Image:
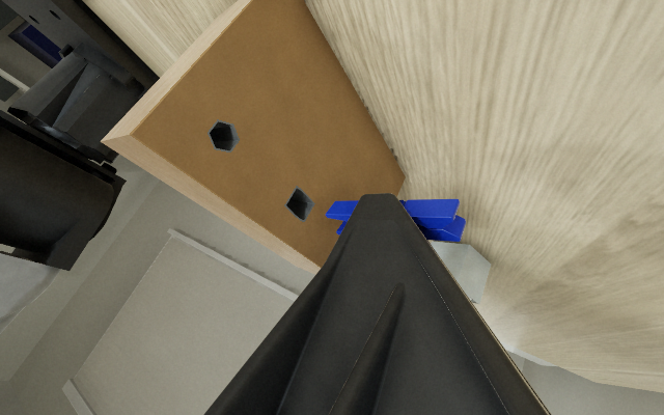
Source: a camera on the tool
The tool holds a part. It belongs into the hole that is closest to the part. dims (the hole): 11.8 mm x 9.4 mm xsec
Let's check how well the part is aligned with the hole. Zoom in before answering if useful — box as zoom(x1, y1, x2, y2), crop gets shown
zoom(230, 100, 460, 330)
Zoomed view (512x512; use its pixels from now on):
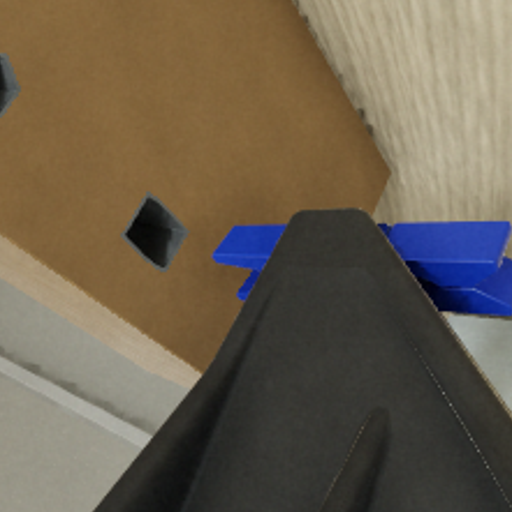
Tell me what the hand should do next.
Tilt the part's tail end 8 degrees toward the bottom of the picture, pivoting on its leading end. Twist it 17 degrees counterclockwise, as seen from its tail end. Shift the part 2 mm toward the top of the picture and 3 mm to the near side. Then guide it straight in.
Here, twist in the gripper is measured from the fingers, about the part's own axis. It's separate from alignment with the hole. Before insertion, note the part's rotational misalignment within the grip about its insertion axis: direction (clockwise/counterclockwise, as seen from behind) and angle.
Clockwise, 17°
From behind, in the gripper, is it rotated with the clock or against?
with
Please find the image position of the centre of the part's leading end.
[235, 263]
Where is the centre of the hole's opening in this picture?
[156, 233]
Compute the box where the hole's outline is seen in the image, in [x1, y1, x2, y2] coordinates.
[123, 194, 186, 270]
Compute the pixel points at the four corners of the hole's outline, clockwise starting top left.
[149, 194], [186, 229], [163, 270], [123, 237]
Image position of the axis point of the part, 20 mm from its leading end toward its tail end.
[337, 265]
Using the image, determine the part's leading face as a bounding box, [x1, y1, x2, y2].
[209, 224, 259, 301]
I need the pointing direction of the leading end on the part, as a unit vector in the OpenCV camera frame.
[-0.75, 0.01, 0.67]
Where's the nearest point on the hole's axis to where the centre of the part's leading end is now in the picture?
[225, 246]
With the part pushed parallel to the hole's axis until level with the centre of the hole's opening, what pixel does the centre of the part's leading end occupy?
[167, 248]
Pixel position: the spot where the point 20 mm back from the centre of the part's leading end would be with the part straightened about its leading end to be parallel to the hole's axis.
[334, 283]
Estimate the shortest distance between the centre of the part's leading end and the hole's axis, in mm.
4
